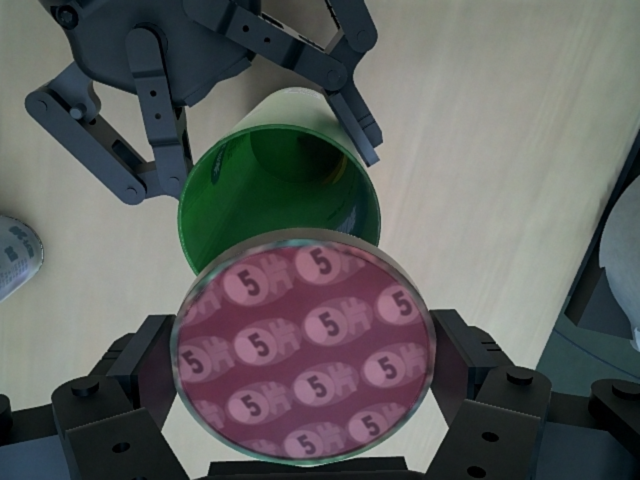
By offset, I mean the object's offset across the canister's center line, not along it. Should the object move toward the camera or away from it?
toward
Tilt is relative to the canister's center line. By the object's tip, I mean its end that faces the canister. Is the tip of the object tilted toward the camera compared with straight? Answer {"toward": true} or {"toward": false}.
{"toward": true}
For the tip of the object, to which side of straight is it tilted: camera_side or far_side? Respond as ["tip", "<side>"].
["tip", "camera_side"]
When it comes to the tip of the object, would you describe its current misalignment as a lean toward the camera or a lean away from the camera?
Toward
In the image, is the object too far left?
No
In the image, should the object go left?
Yes
